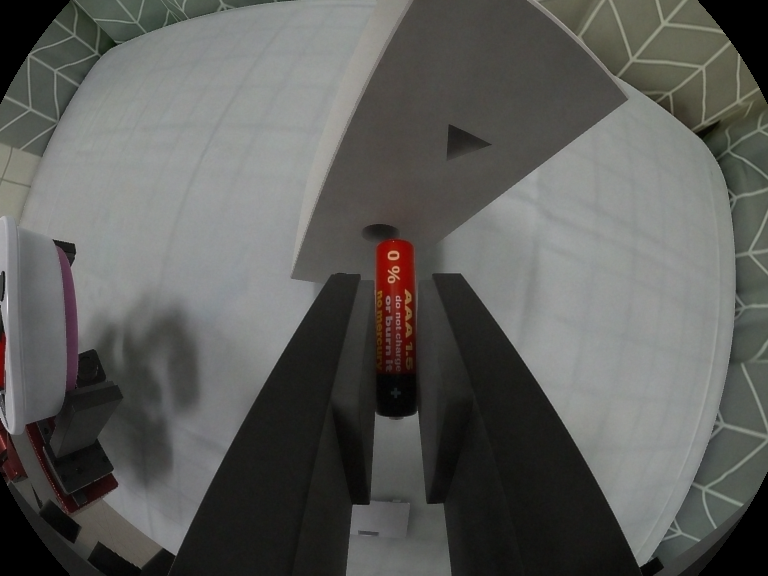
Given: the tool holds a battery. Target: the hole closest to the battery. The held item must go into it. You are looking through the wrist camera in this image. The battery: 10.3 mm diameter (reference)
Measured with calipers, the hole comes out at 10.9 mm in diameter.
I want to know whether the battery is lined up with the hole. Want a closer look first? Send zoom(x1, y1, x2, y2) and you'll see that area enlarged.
zoom(300, 180, 530, 410)
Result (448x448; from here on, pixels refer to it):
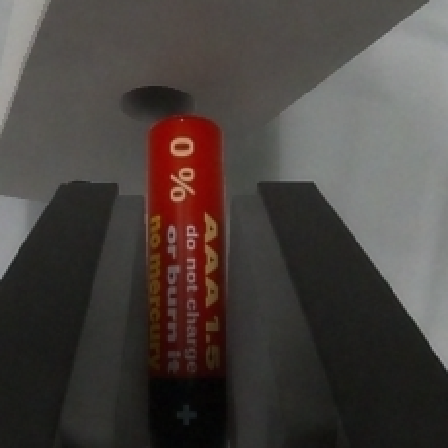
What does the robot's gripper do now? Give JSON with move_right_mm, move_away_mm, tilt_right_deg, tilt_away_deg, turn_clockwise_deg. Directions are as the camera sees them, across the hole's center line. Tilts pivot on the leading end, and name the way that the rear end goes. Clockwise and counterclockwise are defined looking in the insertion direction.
{"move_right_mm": -4.0, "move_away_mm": 0.1, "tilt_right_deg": -1, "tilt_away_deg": -2, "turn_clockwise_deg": 0}
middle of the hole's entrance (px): [157, 105]
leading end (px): [185, 127]
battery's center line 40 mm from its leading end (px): [187, 430]
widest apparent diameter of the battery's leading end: 75 px
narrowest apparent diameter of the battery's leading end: 31 px
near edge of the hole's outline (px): [156, 85]
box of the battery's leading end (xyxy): [147, 110, 222, 142]
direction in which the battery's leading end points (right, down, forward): [0.00, -0.96, 0.28]
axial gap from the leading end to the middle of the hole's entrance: 0.0033 m
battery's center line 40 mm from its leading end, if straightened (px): [179, 430]
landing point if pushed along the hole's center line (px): [185, 106]
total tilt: 3 deg
